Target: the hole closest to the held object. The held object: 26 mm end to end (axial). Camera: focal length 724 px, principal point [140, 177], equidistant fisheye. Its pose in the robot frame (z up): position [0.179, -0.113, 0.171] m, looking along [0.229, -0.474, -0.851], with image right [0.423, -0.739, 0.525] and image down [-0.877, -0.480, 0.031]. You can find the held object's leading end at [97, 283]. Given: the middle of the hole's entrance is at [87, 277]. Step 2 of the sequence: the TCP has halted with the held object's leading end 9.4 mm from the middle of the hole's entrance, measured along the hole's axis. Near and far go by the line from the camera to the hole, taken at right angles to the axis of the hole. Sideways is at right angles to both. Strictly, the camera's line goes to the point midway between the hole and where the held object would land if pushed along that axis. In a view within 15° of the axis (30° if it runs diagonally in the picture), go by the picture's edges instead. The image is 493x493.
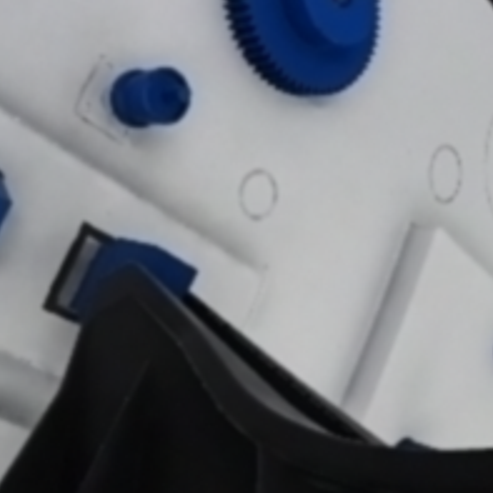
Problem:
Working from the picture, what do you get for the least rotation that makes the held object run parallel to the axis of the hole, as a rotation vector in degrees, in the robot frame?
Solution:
[2, 1, 0]
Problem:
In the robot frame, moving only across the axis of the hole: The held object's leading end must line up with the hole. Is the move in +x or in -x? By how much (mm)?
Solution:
+x, 1.1 mm
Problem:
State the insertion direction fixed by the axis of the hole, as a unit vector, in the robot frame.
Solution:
[0.00, 0.00, -1.00]
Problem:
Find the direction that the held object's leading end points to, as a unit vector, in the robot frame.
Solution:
[0.01, -0.03, -1.00]
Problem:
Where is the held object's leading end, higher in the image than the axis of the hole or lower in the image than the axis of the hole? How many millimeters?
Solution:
lower, 0.8 mm
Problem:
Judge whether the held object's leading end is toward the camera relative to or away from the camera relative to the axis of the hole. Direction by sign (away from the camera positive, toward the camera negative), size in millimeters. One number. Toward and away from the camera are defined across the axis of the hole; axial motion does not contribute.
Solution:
-2.2
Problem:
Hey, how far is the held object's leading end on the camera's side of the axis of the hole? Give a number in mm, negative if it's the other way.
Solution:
2.2
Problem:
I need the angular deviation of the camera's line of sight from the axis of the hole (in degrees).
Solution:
29.1 degrees
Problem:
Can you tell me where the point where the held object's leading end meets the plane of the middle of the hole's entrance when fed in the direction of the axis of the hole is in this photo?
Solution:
[79, 277]
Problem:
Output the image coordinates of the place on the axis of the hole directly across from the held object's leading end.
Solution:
[105, 282]
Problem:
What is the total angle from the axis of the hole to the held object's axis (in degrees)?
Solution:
1.6 degrees
